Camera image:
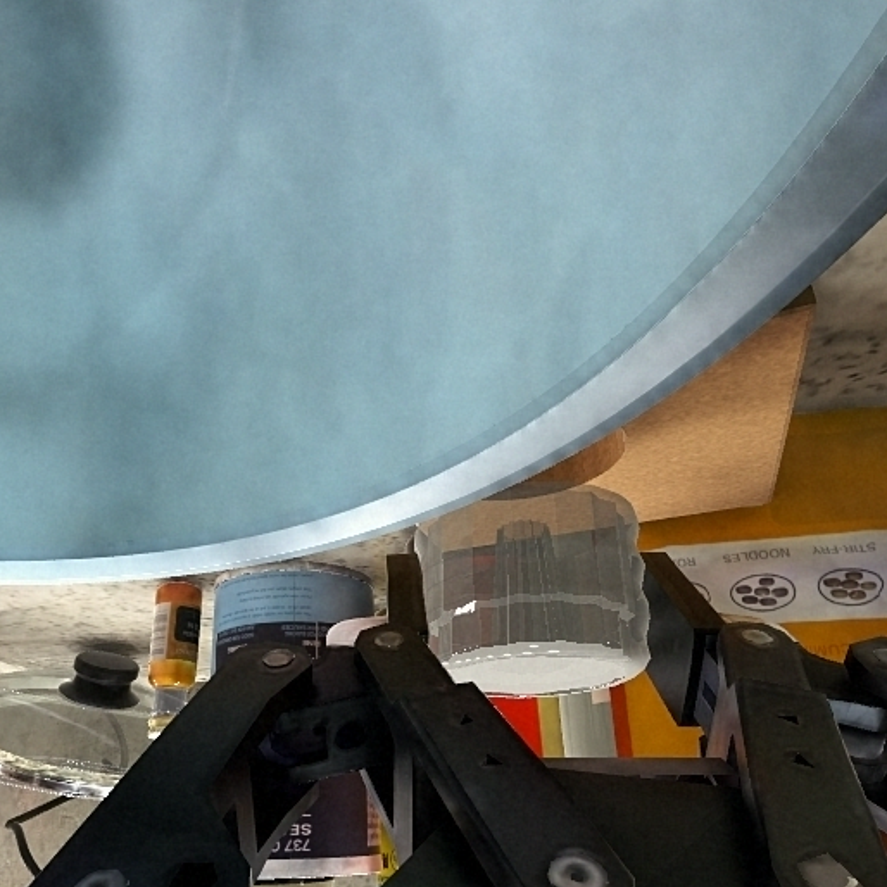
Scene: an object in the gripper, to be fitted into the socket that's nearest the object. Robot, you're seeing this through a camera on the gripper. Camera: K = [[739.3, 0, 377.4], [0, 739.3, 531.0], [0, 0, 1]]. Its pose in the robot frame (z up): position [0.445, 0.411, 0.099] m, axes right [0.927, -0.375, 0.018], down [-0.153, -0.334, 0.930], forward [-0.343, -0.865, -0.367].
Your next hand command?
Swing the object's back end 2° to the far side, pivoting on its leading end. Shift the object 3 mm to the far side. Then guide it straight in.
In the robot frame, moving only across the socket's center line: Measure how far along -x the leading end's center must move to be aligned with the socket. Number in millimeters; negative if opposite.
0
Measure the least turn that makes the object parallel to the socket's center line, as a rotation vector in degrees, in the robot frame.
[2, 0, 0]
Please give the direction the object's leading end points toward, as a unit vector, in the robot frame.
[0.01, -0.04, -1.00]
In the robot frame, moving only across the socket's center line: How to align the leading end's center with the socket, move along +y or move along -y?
-y
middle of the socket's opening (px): [516, 458]
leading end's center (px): [522, 528]
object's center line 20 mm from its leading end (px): [529, 611]
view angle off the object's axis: 67°
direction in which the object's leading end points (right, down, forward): [0.00, -0.92, 0.40]
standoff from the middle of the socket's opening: 20 mm
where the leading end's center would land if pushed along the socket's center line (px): [515, 453]
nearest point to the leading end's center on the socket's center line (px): [523, 532]
